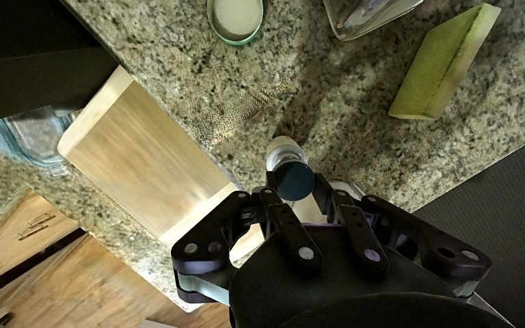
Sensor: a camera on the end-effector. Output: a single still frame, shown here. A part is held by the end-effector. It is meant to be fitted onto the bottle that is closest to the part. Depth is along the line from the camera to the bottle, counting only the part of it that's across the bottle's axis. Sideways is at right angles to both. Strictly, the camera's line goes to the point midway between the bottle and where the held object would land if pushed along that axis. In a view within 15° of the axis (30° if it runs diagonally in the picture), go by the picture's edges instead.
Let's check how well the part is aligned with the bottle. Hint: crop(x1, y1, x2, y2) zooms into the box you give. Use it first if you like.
crop(240, 100, 340, 200)
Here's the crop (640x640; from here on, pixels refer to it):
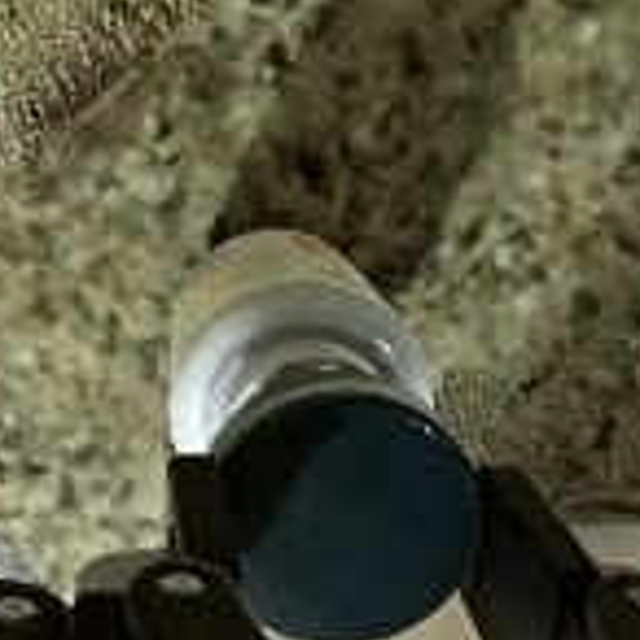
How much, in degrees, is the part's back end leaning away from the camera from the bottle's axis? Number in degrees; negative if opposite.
4
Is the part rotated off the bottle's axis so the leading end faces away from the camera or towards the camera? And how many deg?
Towards, 4 degrees
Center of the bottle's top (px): (314, 447)
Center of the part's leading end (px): (329, 492)
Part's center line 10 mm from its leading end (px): (339, 521)
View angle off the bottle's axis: 19 degrees
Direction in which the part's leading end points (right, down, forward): [0.02, -0.34, 0.94]
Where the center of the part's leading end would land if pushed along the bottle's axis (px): (314, 448)
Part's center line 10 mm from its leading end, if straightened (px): (338, 516)
